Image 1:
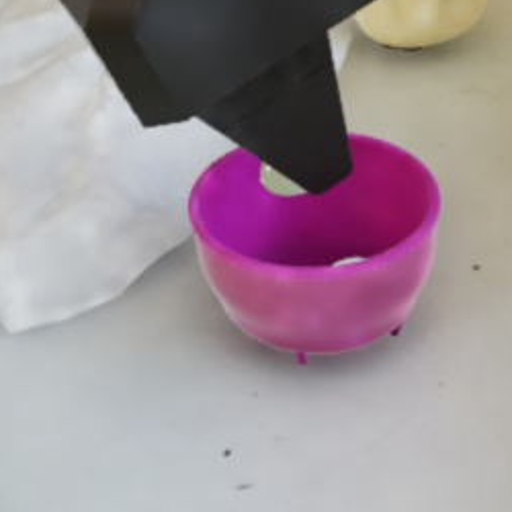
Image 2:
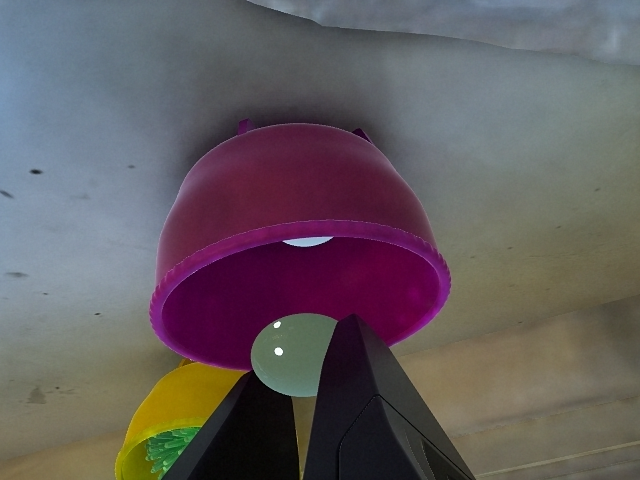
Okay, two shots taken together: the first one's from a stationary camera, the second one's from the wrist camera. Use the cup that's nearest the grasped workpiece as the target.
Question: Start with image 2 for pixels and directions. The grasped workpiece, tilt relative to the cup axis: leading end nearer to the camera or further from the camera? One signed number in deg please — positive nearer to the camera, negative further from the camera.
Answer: -19.3
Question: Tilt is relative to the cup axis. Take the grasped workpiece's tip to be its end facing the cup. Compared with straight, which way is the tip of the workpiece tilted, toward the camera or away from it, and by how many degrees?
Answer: Away from the camera, 19.3°
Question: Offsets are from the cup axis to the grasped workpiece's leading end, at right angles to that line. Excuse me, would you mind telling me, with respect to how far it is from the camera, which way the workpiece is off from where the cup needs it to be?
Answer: Too near the camera
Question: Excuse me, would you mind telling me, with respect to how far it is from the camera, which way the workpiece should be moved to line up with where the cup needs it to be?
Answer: Farther from the camera
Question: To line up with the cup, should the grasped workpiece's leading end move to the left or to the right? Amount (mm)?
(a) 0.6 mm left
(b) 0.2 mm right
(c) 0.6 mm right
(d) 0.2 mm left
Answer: c
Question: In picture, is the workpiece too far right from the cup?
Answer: No
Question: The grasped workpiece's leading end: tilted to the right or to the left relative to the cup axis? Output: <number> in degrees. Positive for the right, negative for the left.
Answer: 3.1
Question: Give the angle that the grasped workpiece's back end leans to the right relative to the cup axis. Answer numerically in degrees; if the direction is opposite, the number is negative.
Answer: -3.1
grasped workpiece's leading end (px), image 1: [306, 173]
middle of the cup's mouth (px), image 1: [311, 194]
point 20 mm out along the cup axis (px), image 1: [307, 123]
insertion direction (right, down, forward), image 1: [0.15, 0.85, 0.51]
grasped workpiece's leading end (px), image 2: [304, 344]
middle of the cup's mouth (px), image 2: [304, 315]
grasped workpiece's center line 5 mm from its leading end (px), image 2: [305, 364]
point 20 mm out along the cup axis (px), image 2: [316, 414]
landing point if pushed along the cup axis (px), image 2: [300, 313]
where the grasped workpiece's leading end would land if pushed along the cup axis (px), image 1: [308, 196]
